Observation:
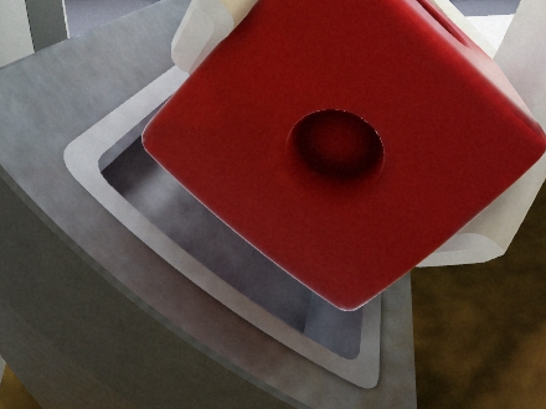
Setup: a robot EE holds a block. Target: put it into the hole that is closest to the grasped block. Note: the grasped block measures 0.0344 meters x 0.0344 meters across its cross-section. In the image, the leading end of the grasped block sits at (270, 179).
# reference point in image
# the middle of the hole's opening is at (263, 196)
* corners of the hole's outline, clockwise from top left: (89, 165), (206, 65), (370, 205), (358, 366)
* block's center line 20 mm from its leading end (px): (362, 91)
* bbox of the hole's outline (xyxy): [89, 65, 370, 366]
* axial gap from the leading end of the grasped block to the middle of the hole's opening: 1 mm
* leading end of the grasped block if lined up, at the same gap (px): (267, 192)
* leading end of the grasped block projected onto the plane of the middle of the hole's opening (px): (265, 183)
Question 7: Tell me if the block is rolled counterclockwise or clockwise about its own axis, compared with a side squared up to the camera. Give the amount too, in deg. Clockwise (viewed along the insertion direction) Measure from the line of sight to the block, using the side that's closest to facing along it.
10 deg counterclockwise
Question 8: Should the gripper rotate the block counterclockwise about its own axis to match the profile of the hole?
yes
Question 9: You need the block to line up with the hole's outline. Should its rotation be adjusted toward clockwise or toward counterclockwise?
It should be adjusted toward counterclockwise.
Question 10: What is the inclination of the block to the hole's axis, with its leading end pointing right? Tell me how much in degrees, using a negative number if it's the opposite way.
0
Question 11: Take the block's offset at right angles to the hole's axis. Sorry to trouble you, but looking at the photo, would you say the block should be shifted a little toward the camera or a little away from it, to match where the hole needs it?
toward
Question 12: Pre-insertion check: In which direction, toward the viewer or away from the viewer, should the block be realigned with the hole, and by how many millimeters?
Toward the viewer, 3 mm
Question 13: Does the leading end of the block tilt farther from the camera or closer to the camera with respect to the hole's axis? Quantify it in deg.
1 deg closer
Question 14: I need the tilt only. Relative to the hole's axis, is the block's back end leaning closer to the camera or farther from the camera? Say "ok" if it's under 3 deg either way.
ok
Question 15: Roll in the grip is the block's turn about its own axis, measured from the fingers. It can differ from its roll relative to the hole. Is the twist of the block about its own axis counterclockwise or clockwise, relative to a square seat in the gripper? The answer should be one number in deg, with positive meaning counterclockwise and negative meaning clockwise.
-1
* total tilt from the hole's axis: 1 deg
